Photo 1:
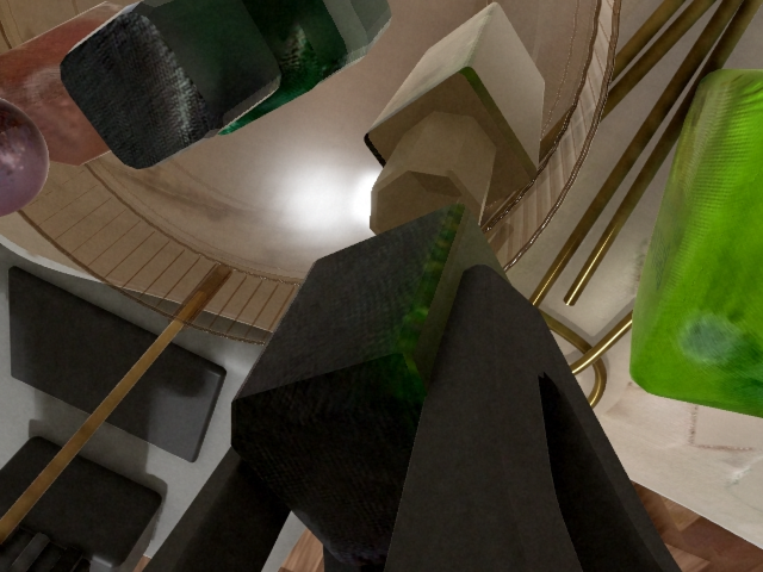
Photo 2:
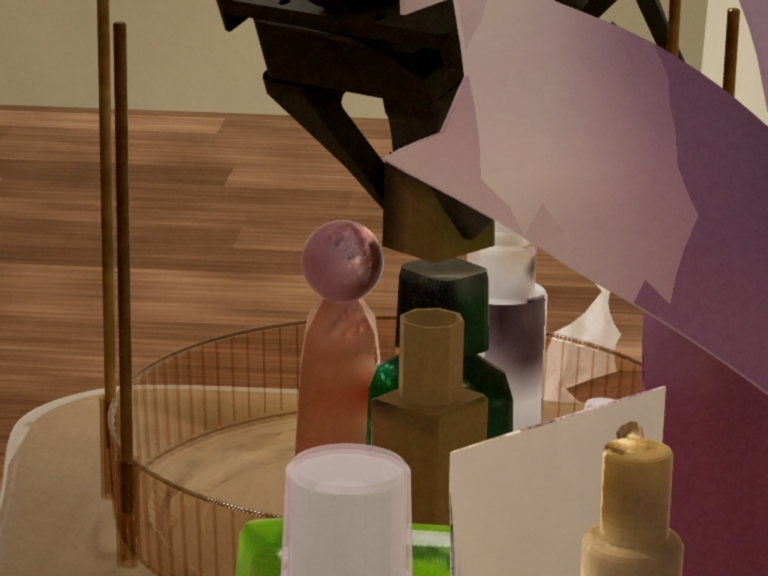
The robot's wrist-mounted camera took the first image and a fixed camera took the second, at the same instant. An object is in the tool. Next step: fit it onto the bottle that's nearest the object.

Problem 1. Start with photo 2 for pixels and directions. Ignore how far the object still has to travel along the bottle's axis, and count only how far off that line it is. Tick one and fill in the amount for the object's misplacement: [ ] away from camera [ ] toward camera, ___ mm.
Toward camera, 7 mm

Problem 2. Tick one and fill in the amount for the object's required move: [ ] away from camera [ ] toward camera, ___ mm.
Away from camera, 7 mm

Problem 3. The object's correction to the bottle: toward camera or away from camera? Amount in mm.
Away from camera, 7 mm.

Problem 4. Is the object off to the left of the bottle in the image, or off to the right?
It's off to the right.

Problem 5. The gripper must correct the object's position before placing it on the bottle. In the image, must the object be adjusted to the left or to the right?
To the left
